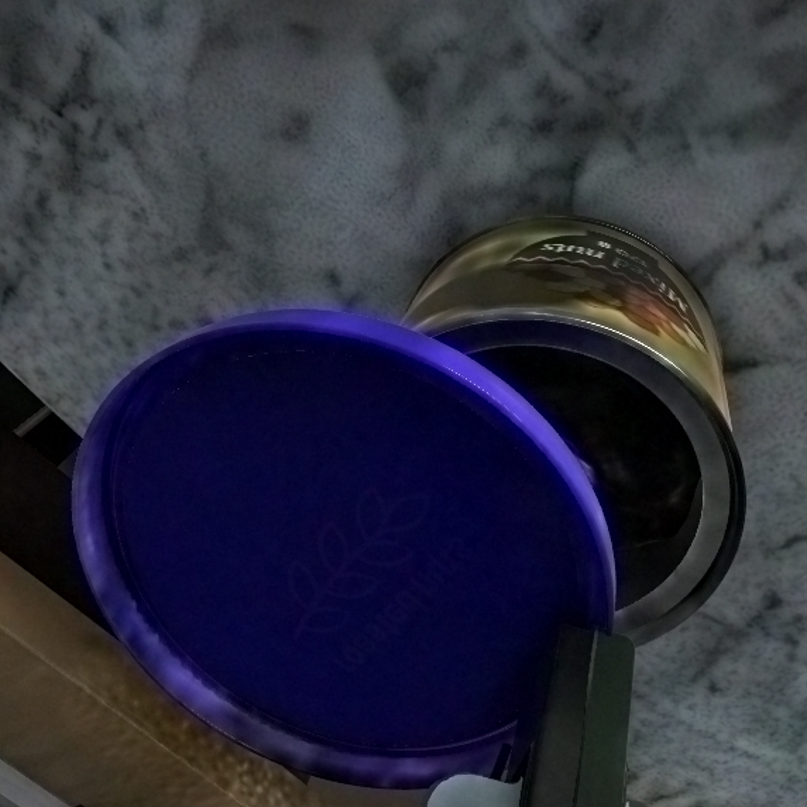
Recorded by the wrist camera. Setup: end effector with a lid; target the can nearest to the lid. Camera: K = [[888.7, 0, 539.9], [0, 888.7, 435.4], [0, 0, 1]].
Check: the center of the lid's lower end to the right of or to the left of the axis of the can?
left
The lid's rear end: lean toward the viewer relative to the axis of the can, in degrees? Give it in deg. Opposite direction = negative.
1
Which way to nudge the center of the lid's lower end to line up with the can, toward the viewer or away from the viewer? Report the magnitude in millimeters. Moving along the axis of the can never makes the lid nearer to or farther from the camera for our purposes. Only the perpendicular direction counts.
away, 6 mm
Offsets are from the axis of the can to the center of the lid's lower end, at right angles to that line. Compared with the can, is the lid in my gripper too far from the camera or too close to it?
It's too close to the camera.
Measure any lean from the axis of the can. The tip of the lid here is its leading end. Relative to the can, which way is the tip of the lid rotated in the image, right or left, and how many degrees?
Right, 5 degrees
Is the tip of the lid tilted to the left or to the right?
The tip is tilted to the right.
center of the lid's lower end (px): (353, 559)
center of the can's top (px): (531, 509)
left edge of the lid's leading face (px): (108, 466)
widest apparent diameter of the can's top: 424 px
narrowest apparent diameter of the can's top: 347 px
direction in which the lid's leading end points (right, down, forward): [0.18, -0.45, 0.87]
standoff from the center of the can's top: 38 mm
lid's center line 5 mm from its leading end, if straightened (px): (344, 578)
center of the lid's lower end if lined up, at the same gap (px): (505, 637)
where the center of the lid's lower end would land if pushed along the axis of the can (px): (408, 442)
